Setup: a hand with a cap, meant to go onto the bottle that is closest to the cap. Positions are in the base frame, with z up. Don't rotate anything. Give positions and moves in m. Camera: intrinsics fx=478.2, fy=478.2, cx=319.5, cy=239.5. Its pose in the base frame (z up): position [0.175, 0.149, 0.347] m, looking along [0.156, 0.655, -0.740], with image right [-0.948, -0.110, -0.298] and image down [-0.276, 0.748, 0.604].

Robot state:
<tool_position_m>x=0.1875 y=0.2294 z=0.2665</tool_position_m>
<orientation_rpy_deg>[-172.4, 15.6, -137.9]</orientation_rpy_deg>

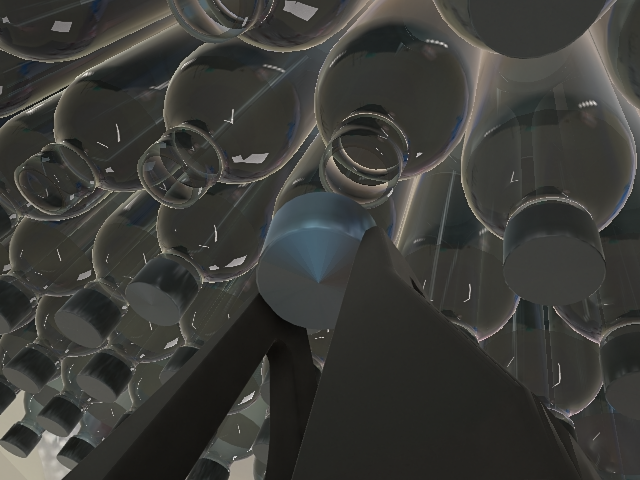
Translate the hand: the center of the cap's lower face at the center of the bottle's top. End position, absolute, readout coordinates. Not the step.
x=0.1877 y=0.2317 z=0.2302
